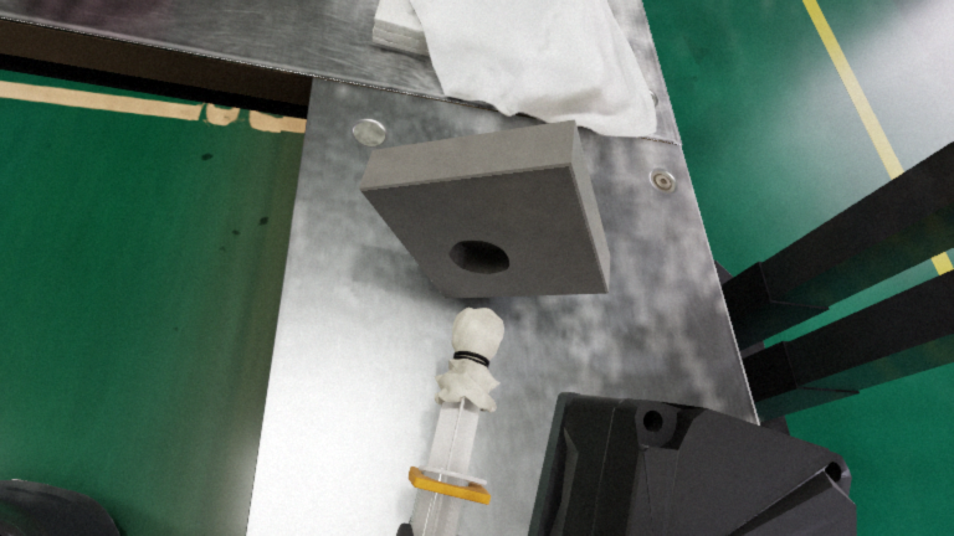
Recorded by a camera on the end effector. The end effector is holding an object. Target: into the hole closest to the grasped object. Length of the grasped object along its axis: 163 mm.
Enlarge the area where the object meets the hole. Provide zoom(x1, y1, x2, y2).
zoom(290, 130, 620, 460)
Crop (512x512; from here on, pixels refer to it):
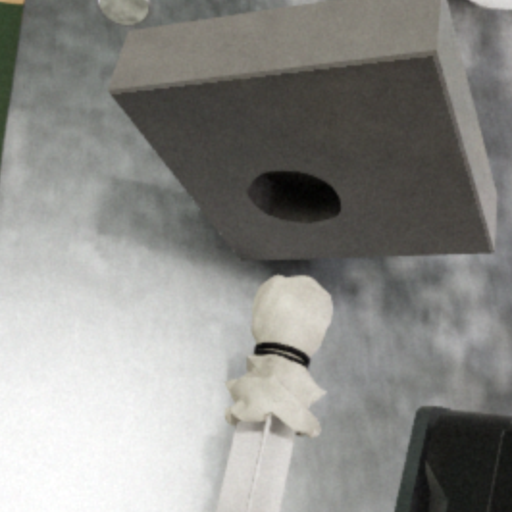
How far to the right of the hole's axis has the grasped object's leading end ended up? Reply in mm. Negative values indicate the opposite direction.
+5.2
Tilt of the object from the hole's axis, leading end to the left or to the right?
right
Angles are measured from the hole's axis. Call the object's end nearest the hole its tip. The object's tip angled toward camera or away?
toward
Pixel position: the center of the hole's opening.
(294, 198)
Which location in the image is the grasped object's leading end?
(300, 280)
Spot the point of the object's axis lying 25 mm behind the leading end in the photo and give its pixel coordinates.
(278, 379)
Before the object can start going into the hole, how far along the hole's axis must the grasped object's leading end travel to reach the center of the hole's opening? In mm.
23.4 mm
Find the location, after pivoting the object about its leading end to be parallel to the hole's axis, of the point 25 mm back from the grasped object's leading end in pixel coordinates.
(284, 376)
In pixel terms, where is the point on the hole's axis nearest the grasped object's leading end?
(280, 277)
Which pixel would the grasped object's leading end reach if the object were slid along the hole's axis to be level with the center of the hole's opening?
(314, 201)
